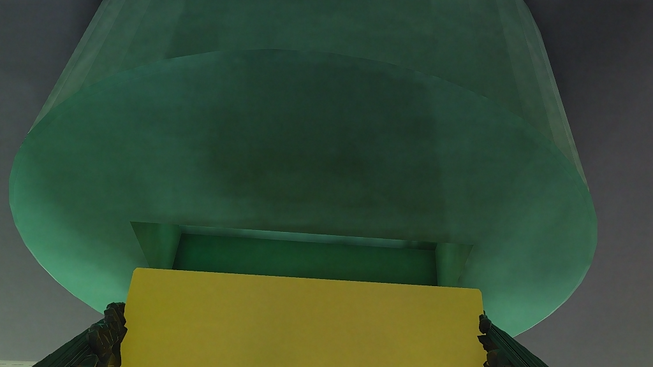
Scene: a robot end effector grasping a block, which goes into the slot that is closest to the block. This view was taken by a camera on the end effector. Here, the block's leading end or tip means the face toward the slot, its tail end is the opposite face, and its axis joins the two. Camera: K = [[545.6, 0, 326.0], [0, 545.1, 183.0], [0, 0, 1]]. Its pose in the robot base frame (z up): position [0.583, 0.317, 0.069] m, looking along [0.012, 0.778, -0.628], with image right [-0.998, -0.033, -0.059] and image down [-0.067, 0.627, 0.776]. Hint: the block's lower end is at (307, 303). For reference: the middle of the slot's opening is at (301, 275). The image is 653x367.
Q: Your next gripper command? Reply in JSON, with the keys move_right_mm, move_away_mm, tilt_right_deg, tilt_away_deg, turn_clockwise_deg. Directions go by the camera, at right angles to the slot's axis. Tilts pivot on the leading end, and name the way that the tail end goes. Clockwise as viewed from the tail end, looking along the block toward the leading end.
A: {"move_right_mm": -1.6, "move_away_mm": -0.8, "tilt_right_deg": -1, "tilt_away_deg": -8, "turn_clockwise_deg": -1}
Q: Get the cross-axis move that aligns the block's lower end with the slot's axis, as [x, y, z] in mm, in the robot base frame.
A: [1.6, -0.9, 0.0]
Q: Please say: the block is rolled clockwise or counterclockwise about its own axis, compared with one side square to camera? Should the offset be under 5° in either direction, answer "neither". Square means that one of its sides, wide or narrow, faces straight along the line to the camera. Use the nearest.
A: neither
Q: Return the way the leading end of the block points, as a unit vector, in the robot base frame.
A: [0.02, -0.14, -0.99]
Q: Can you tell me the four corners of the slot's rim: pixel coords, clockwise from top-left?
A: (129, 221), (473, 244), (440, 318), (163, 299)
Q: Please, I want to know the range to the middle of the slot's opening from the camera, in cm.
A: 10.7 cm
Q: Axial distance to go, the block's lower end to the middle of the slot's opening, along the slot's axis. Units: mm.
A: 5.4 mm
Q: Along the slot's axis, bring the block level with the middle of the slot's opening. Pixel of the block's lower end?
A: (309, 278)
